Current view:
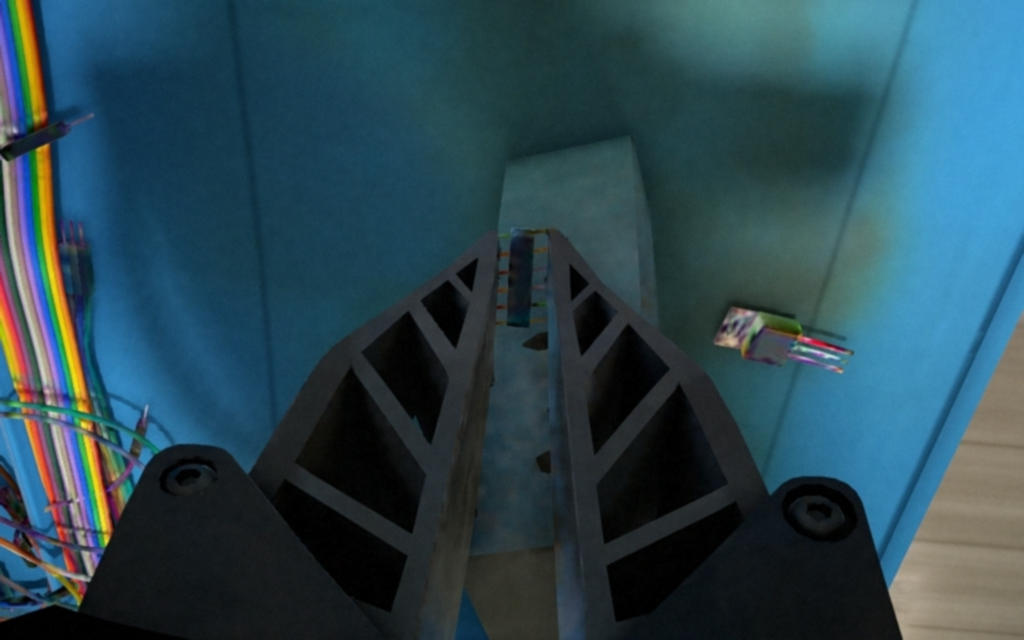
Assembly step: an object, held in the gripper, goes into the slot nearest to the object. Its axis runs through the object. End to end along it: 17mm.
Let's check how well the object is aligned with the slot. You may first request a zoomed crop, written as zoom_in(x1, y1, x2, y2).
zoom_in(430, 200, 620, 390)
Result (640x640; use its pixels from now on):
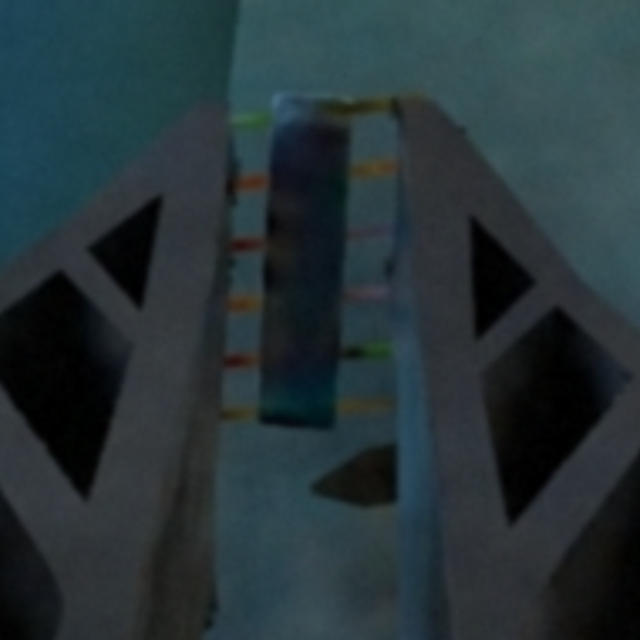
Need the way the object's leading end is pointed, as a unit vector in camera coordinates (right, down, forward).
[-0.04, 0.78, 0.62]
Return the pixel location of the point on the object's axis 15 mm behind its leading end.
(328, 140)
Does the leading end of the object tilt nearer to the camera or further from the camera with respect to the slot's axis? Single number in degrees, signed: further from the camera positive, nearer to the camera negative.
4
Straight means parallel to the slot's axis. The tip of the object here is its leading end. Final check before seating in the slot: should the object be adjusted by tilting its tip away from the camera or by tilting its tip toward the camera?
It should be adjusted by tilting its tip 4° toward the camera.
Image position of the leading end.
(309, 426)
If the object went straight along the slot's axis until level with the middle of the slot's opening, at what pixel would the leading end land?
(327, 478)
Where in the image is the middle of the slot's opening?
(420, 468)
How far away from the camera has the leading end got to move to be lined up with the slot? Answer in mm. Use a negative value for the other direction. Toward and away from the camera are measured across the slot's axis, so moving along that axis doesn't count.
-1.4
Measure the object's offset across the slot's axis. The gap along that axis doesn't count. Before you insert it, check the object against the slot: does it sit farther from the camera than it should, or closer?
Farther
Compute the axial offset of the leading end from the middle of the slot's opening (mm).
3.0 mm
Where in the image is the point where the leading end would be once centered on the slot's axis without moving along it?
(403, 415)
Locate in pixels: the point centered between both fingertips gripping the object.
(318, 261)
